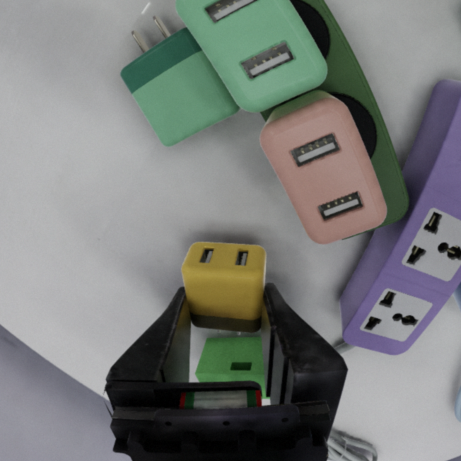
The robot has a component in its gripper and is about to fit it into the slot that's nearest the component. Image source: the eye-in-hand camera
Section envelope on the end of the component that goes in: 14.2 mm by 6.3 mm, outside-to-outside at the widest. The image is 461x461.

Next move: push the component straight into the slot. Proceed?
Not yet. Swing the component's tail end 9 degrees left and 9 degrees away from the camera, pivoting on its leading end. Then guide it straight in.
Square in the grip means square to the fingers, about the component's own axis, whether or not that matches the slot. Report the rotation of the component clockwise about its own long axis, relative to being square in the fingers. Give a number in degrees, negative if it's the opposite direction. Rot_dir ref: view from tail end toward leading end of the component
11
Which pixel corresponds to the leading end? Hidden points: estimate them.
(229, 331)
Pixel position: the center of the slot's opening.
(241, 366)
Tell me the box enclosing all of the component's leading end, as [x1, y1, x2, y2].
[217, 327, 240, 336]
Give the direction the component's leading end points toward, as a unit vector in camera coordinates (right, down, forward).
[0.07, 0.72, 0.69]
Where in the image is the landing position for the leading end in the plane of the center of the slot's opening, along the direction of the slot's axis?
(241, 366)
